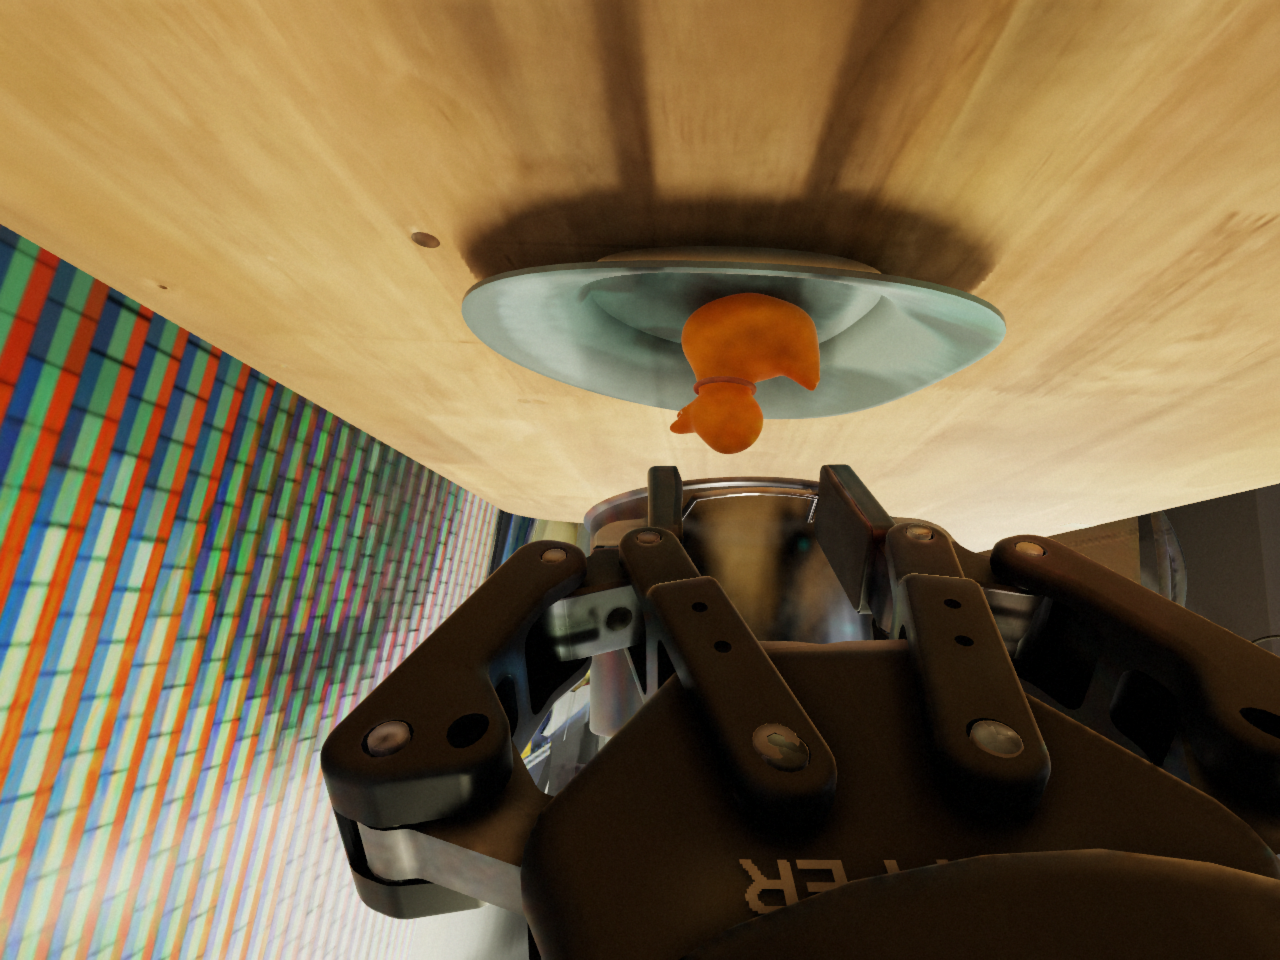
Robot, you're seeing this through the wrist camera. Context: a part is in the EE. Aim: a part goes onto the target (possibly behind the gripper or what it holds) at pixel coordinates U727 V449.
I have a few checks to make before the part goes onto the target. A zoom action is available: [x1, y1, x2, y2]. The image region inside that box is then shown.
[480, 290, 900, 710]
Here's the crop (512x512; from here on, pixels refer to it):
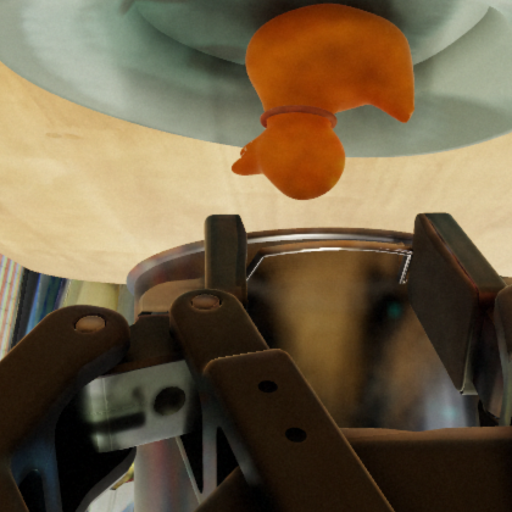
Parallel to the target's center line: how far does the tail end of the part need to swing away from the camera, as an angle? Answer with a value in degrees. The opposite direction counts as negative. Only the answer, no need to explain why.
6
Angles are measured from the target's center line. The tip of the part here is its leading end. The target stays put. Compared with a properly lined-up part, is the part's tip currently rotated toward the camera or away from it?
The tip is rotated 6° away from the camera.
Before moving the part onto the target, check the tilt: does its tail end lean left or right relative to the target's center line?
Right
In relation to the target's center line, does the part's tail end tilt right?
Yes
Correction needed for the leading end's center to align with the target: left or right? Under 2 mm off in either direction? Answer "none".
none
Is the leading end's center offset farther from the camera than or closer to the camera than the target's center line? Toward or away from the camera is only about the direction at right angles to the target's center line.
Farther
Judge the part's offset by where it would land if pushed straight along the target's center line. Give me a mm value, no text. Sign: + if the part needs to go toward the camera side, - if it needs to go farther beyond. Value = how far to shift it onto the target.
6.2
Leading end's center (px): [295, 278]
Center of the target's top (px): [301, 194]
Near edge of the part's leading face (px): [296, 225]
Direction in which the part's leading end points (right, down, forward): [-0.02, -0.95, 0.31]
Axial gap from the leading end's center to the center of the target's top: 23.0 mm
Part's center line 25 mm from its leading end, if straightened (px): [290, 367]
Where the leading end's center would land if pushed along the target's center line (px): [300, 200]
